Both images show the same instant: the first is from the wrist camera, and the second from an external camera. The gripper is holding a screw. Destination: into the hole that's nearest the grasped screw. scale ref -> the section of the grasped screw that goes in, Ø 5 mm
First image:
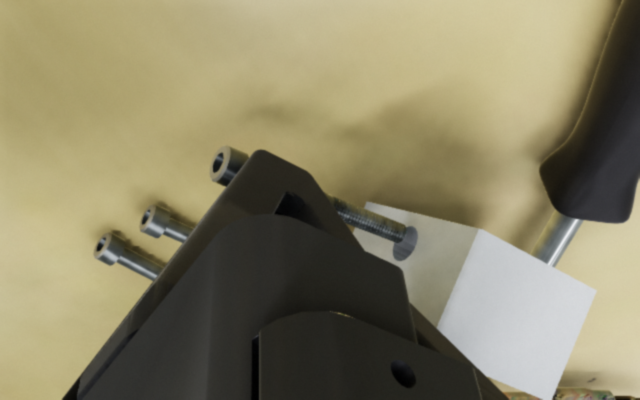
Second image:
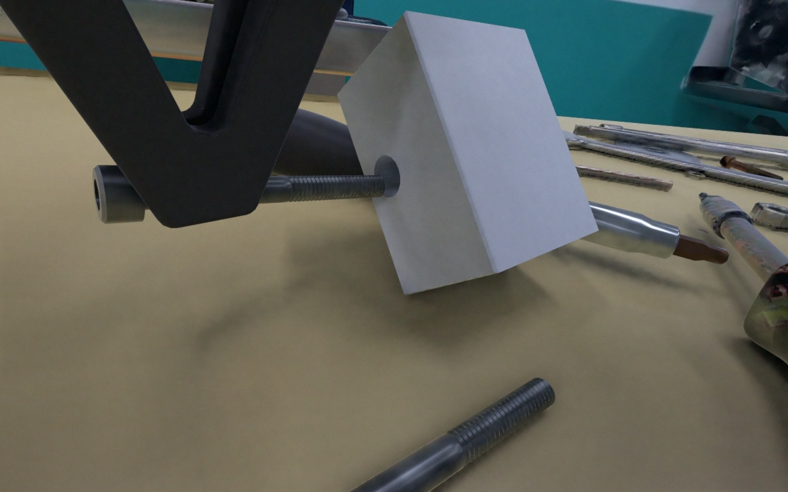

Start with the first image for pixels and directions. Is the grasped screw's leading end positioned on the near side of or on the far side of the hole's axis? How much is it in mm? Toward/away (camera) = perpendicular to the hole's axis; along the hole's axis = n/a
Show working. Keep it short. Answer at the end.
The first image: leading end at (401, 233), hole at (405, 243)
The second image: leading end at (379, 186), hole at (386, 176)
Let g be the gap along the axis, d the offset away from the first image's camera, and s the offset downward in the first image
s ≈ -1.7 mm
In the first image it looks 1.9 mm out along the axis: 0.84 g + 0.54 d = 1.9
In the second image it looks 1.9 mm across the axis (down is positive): 0.98 d - 0.2 s = 1.9
Solving: g = 1.2 mm, d = 1.6 mm
=> 1.6 mm to the far side

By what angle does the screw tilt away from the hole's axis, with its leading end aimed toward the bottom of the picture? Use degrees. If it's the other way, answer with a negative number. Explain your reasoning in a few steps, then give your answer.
Leading end at (401, 233)
50 mm back along its center line: (225, 165)
If it were straight, that would be at (225, 146)
The difference has a component of 16.9 px toward the bottom of the picture
At about 4.67 px/mm, that's 16.9 / 4.67 = 3.6 mm
Its back end leans asin(3.6 / 50) = 4° that way, so its leading end points toward the top of the picture
=> -4

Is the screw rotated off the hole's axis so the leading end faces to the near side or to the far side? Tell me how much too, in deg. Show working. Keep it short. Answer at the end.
If it were straight, the screw would be seen about 58° from end-on
It's seen about 52° from end-on
Its back end leans 58 - 52 = 6° to the near side, so its leading end points to the far side
=> 6 degrees to the far side
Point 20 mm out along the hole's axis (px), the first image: (340, 211)
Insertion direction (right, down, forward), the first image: [0.81, 0.40, 0.43]
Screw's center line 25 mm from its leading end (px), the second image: (274, 189)
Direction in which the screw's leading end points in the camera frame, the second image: [0.75, -0.12, 0.65]
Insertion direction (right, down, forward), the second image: [0.77, -0.22, 0.60]
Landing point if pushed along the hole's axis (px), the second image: (384, 185)
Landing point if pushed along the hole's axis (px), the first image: (405, 235)

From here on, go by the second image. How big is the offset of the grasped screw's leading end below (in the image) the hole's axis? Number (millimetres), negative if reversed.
1.8

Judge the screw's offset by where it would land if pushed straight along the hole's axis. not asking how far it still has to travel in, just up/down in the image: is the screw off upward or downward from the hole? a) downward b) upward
a
